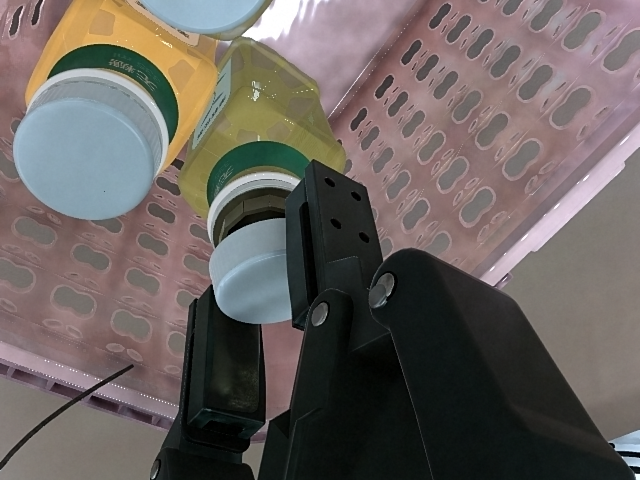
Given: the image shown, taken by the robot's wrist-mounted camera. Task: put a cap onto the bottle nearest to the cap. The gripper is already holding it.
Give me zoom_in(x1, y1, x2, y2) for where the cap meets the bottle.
zoom_in(150, 120, 390, 360)
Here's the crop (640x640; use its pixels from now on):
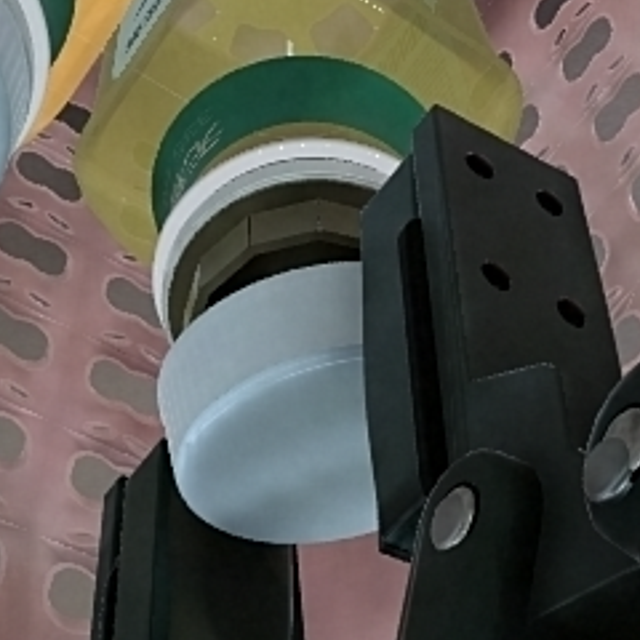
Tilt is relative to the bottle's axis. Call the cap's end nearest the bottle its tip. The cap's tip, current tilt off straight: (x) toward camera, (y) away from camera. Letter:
x
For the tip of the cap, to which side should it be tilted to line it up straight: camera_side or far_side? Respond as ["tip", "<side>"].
["tip", "far_side"]
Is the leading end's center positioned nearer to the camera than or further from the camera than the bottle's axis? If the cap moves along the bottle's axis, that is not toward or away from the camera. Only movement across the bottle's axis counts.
Nearer
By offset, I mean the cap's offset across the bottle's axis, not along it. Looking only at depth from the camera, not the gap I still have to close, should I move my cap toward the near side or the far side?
Toward the far side.
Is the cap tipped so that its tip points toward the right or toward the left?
Its tip points toward the left.
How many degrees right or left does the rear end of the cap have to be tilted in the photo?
6.7° left.
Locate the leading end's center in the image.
(321, 370)
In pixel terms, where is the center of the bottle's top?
(318, 347)
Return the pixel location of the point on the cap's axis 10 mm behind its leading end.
(338, 438)
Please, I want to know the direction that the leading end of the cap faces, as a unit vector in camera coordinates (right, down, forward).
[-0.25, -0.76, 0.60]
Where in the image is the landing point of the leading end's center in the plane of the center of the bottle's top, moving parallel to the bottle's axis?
(318, 329)
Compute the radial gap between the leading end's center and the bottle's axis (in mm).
2.7
